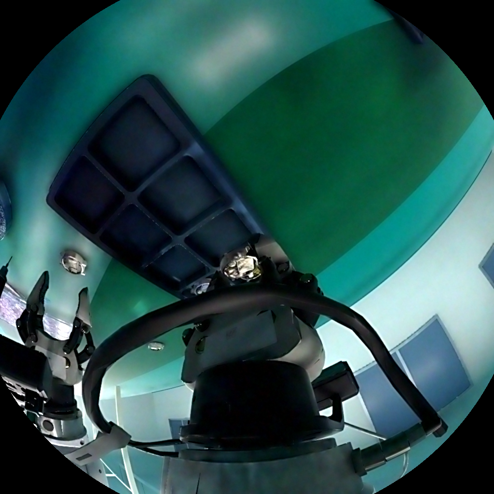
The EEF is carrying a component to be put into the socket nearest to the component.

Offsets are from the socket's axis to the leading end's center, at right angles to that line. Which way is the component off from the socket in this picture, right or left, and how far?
Right, 10.7 mm
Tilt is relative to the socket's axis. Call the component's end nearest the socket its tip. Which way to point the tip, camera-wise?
Away from the camera.
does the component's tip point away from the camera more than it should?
no
